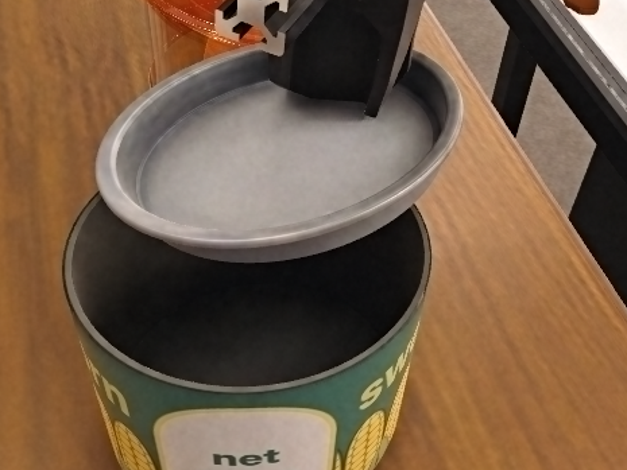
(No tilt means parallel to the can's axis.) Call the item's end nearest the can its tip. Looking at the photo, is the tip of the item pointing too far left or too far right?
It's pointing too far right.

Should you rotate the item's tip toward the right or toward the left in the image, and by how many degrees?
Toward the left, 14°

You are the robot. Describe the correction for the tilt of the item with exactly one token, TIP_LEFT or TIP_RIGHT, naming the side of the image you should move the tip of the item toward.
TIP_LEFT

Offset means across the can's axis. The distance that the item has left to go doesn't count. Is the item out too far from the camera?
Yes

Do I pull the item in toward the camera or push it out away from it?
Pull it in toward the camera, 14.5 mm.

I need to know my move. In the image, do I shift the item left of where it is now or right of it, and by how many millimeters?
Left of it, 6.4 mm

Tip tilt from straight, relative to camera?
6° toward the camera.
